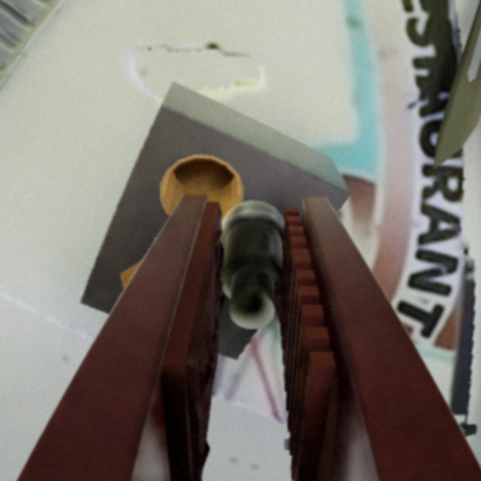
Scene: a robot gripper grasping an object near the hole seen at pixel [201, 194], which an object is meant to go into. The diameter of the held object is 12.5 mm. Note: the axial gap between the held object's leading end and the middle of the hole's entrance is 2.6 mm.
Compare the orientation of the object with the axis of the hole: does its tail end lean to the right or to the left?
Left

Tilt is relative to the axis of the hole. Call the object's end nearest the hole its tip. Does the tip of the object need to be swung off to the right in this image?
No.

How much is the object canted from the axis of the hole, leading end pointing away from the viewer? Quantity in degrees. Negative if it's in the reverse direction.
+3

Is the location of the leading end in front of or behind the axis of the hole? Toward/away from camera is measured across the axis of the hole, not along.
Behind

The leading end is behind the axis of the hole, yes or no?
Yes

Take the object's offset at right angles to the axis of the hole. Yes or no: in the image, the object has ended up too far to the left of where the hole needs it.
No
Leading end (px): (253, 228)
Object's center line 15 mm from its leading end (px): (252, 266)
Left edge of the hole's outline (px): (162, 194)
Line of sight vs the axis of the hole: 25°
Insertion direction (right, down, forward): [-0.05, -0.54, 0.84]
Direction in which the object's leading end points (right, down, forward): [0.01, -0.49, 0.87]
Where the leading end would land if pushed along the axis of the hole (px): (253, 221)
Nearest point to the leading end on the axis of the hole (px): (200, 200)
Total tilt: 5°
